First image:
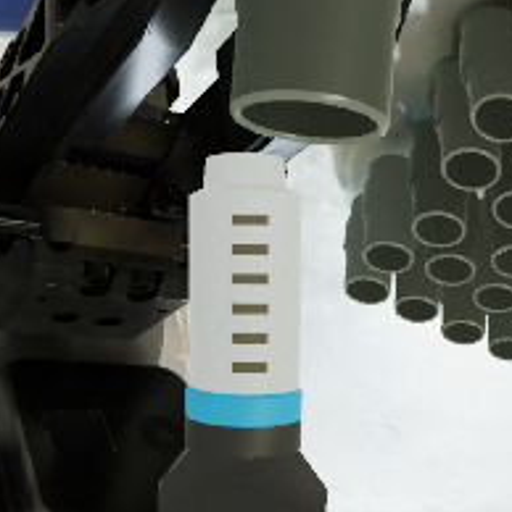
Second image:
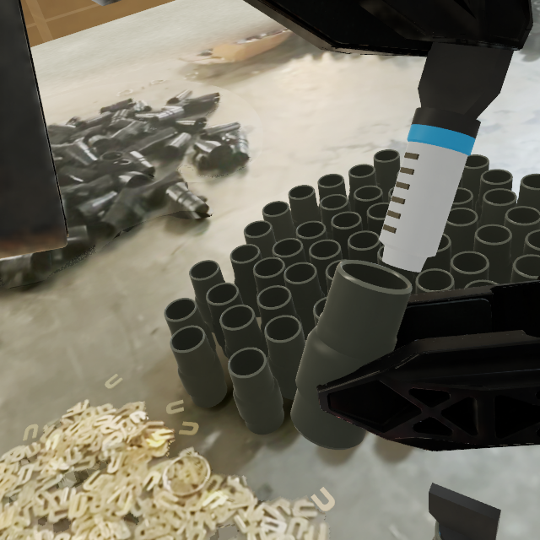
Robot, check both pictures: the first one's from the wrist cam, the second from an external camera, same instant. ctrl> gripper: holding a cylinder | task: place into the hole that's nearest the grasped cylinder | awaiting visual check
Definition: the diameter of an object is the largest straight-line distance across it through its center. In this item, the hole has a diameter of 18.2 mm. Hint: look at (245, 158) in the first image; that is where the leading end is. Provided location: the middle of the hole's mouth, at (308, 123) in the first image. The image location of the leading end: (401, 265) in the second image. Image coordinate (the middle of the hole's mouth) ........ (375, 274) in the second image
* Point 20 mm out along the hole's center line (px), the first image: (295, 271)
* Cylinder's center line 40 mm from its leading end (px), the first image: (243, 457)
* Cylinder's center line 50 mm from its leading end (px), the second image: (463, 64)
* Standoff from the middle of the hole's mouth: 5.8 mm
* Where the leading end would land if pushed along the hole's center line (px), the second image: (394, 286)
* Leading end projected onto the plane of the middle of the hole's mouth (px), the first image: (248, 117)

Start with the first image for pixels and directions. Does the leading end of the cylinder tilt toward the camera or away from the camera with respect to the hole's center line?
Toward

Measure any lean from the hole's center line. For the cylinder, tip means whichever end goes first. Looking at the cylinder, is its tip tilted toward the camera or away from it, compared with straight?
toward

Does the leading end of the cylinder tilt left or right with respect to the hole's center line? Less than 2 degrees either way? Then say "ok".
Left

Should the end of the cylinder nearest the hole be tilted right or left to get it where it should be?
right

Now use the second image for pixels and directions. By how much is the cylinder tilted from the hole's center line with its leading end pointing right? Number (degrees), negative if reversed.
1

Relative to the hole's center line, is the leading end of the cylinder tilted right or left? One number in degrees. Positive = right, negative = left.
1

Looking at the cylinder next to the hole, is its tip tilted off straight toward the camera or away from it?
Its tip is tilted off toward the camera.

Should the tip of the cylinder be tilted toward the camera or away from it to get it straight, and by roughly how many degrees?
Away from the camera, 7°
